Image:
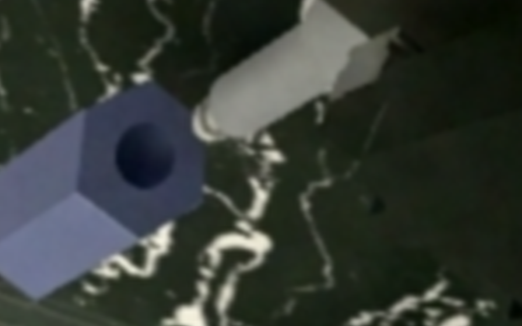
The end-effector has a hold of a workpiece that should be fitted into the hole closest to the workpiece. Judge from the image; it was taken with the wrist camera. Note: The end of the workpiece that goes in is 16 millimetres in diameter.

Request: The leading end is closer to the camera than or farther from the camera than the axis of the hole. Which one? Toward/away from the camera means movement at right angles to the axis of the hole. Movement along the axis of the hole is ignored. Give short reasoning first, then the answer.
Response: Leading end at (206, 124), hole at (145, 155)
Gap along the axis ≈ 17.9 mm
Pushed straight in, it lands at (168, 148)
Its miss has a component of 24.0 px farther from the camera
Scale that way ≈ 3.57 px/mm
Offset = 24.0 / 3.57 = 6.7 mm
Final answer: farther

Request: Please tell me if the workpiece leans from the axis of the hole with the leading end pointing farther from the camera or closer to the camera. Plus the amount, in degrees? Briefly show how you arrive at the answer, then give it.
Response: Leading end at (206, 124)
50 mm back along its center line: (323, 50)
If it were straight, that would be at (325, 48)
The difference has a component of 2.8 px closer to the camera
At about 3.27 px/mm, that's 2.8 / 3.27 = 0.9 mm
Its tail end leans asin(0.9 / 50) = 1° that way, so its leading end points farther from the camera
Final answer: 1° farther
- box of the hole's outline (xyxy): [115, 122, 174, 189]
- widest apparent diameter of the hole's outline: 67 px
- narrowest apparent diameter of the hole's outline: 59 px
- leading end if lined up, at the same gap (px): (182, 131)
